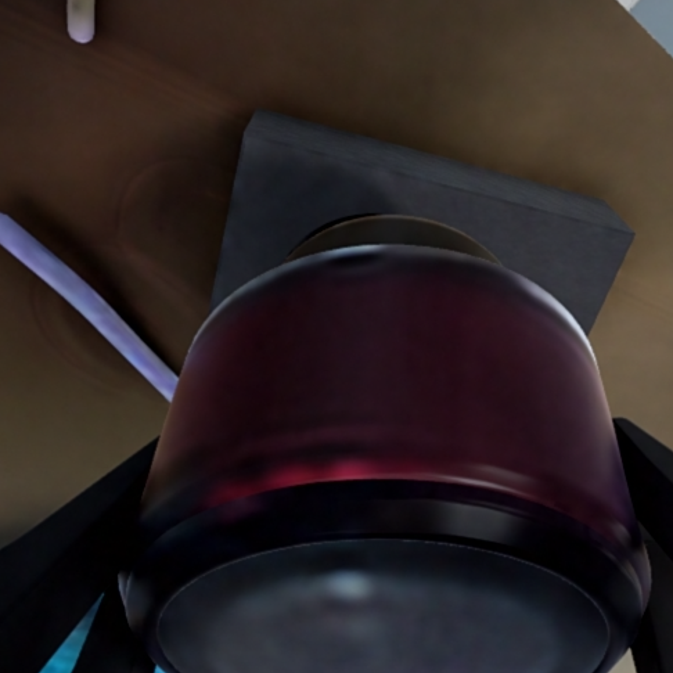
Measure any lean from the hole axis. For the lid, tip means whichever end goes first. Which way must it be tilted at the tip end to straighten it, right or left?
left
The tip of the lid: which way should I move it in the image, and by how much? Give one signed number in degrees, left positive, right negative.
4.8°
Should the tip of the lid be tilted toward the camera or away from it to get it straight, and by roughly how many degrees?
Away from the camera, 13.4°
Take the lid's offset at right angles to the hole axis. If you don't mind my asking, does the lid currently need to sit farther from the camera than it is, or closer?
farther
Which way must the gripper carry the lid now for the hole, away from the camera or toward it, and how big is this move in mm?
Away from the camera, 19.9 mm.
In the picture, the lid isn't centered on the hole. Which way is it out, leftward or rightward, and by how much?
Rightward, 4.7 mm
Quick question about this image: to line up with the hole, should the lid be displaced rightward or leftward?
It should be displaced leftward.
